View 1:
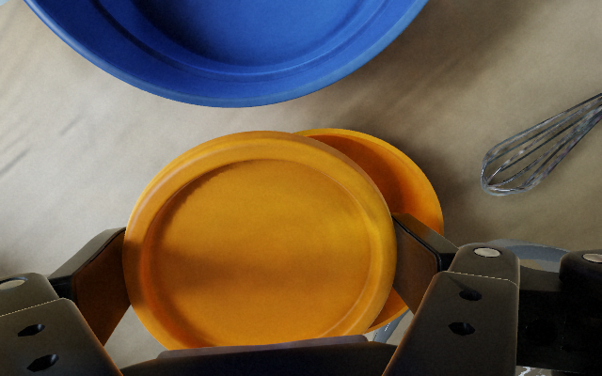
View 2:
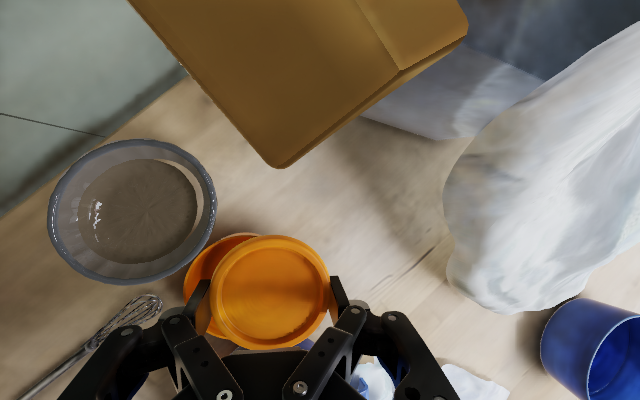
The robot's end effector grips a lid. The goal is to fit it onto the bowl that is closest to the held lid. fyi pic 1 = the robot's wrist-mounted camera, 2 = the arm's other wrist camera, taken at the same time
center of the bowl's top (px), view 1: (324, 244)
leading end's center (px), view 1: (264, 260)
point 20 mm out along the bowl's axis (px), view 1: (328, 277)
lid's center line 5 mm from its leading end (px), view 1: (264, 269)
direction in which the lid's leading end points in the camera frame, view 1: [-0.10, -0.33, 0.94]
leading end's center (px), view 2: (272, 292)
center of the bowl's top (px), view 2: (243, 288)
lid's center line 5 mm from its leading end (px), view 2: (271, 295)
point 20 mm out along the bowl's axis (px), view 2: (242, 302)
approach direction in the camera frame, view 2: [-0.25, -0.12, 0.96]
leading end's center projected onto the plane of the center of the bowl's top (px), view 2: (270, 285)
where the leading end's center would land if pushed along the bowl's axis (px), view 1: (266, 245)

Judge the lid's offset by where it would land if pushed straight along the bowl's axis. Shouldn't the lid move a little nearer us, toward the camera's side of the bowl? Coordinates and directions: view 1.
Yes
